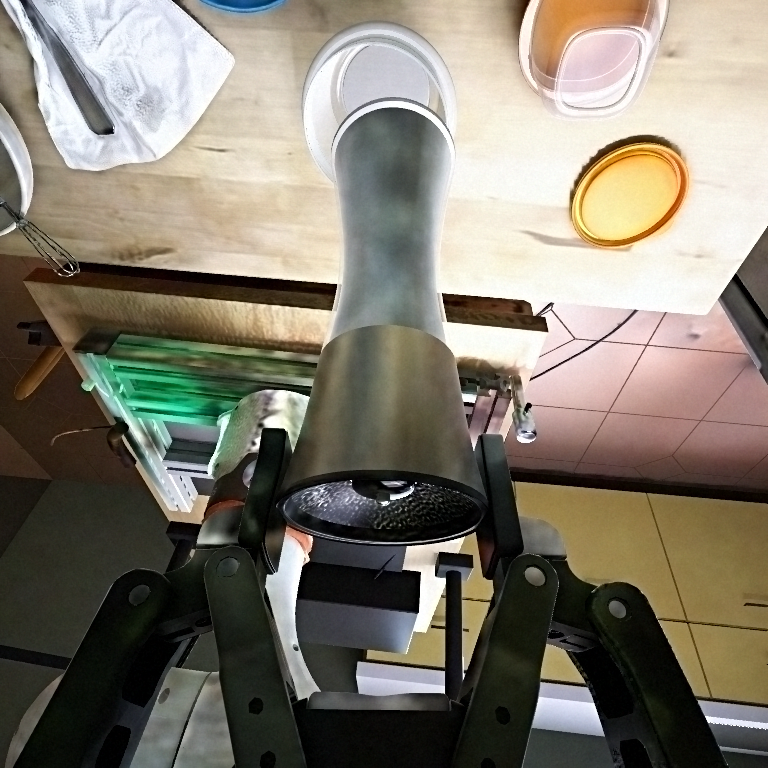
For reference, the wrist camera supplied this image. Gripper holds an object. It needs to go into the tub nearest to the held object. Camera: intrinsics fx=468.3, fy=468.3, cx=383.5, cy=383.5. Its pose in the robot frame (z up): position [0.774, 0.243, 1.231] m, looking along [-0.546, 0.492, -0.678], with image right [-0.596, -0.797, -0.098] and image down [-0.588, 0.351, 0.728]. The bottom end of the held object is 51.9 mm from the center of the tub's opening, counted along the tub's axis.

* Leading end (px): x=393, y=161
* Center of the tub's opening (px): x=374, y=131
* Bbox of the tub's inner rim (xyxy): [305, 45, 445, 200]
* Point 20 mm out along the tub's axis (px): x=370, y=144
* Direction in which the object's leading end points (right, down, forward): [0.03, -0.84, 0.55]
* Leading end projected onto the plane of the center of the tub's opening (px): x=400, y=125
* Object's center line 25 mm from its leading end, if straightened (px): x=388, y=183
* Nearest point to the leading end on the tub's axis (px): x=363, y=168
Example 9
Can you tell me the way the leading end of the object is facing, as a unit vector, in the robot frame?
[0.18, -0.05, -0.98]
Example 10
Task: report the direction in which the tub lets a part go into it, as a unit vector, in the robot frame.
[0.00, 0.00, -1.00]
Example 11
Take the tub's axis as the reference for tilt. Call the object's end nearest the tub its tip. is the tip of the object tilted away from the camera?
no
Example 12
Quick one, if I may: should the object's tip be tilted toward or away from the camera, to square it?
Away
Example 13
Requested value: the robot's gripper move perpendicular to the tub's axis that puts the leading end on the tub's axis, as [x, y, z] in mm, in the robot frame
[6.1, 14.3, 0.0]
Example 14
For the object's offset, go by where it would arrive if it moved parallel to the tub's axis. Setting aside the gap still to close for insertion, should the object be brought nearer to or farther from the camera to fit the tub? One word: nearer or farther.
farther
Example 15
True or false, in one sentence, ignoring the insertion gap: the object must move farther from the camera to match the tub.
True, it must move farther from the camera.
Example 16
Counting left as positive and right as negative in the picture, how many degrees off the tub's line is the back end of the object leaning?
-6°
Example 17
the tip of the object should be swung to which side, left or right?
right
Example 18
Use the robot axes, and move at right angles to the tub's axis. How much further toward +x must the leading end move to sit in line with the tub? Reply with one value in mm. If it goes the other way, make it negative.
6.1
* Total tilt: 11 deg
